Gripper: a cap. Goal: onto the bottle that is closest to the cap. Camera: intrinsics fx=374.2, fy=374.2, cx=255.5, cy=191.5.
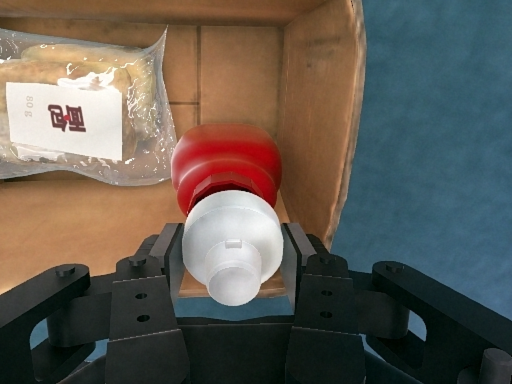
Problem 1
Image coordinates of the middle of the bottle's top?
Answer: [227, 218]
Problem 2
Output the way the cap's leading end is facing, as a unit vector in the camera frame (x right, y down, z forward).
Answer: [-0.06, -0.45, 0.89]
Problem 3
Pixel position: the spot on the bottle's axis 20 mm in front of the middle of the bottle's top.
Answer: [227, 238]
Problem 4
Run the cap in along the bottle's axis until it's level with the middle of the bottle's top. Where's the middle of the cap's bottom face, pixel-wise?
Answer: [232, 228]
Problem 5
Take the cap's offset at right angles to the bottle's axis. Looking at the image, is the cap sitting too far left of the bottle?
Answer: No
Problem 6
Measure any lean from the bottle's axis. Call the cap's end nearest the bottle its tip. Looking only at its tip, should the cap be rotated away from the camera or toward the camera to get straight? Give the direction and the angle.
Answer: Away from the camera, 7°
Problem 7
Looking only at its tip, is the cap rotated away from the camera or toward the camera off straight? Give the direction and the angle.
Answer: Toward the camera, 7°
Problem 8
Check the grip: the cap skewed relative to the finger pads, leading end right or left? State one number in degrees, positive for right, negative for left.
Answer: 0
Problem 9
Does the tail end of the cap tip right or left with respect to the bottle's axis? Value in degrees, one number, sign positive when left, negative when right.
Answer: +1
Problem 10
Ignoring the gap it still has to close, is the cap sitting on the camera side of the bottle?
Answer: No
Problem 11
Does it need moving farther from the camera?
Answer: No.
